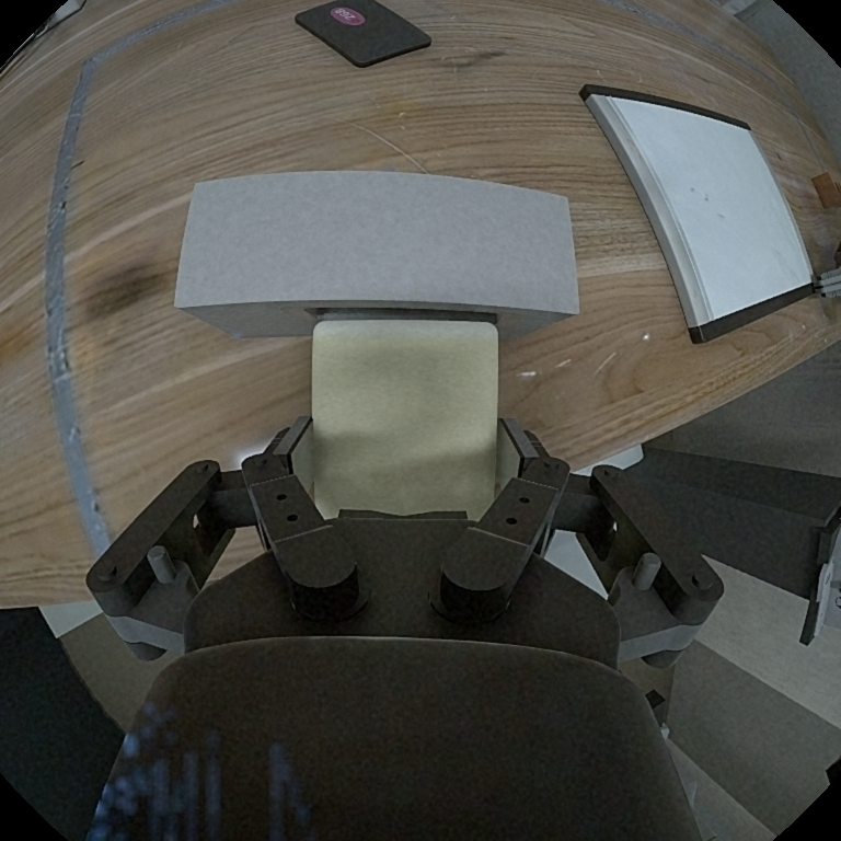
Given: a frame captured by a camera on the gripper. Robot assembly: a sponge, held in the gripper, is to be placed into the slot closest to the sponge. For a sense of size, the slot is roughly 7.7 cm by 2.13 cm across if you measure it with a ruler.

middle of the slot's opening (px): (407, 315)
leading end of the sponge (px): (409, 322)
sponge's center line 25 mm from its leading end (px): (408, 383)
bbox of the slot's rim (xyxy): [303, 307, 502, 324]
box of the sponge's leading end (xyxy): [319, 317, 494, 327]
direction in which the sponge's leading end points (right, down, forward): [0.01, -1.00, -0.06]
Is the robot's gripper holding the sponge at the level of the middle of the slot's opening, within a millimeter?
yes
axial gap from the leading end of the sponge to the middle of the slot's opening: 1 mm
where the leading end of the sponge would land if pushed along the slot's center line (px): (409, 319)
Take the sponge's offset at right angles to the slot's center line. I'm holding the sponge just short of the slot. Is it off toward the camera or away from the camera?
It's off away from the camera.
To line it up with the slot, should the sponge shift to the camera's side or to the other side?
the camera's side
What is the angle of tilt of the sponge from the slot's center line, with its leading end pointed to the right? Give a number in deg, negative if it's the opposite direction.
1
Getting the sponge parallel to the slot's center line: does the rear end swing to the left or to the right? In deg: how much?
right, 1°
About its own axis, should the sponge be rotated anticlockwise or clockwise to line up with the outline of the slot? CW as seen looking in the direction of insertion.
clockwise
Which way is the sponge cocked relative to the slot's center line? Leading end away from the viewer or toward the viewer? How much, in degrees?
toward, 1°
